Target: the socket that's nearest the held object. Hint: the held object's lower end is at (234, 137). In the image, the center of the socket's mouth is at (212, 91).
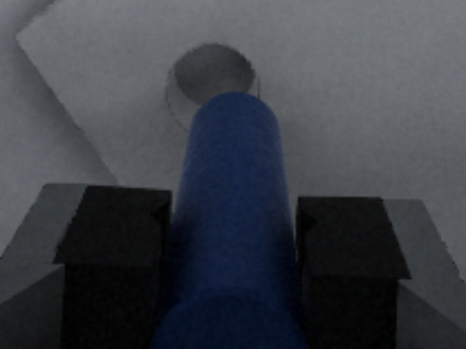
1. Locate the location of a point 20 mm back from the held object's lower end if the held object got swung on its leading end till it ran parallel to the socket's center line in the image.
(233, 202)

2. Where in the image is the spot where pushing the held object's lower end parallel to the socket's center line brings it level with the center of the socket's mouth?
(235, 99)

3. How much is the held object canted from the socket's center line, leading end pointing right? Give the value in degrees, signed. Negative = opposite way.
0

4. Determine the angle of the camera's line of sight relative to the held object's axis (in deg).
24

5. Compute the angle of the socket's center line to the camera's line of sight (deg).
20

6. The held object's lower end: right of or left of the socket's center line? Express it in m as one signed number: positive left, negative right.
-0.0044

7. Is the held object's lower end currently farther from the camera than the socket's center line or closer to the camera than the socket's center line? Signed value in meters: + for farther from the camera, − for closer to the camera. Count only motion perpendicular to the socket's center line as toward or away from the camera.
0.0014

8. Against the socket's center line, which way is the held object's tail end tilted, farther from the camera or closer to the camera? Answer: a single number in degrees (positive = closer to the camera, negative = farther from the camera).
0

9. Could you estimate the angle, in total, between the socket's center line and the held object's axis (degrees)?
0
